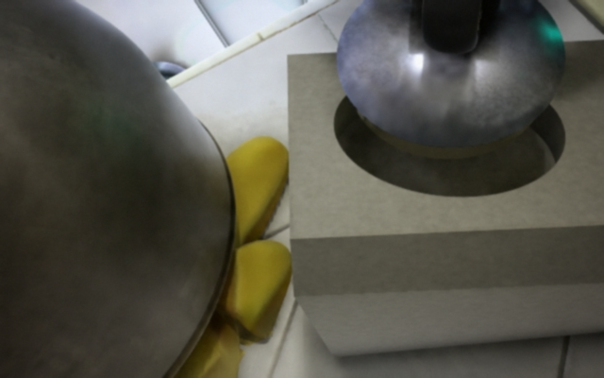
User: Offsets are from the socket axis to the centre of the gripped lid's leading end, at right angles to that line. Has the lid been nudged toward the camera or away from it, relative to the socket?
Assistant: Away from it
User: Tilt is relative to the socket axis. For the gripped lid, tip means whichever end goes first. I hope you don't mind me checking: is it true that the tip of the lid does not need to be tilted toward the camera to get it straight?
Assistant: No
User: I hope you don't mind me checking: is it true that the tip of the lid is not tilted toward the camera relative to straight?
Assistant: Yes
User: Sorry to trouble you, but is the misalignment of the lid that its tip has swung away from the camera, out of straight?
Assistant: Yes
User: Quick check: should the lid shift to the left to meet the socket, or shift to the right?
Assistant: It should shift to the right.
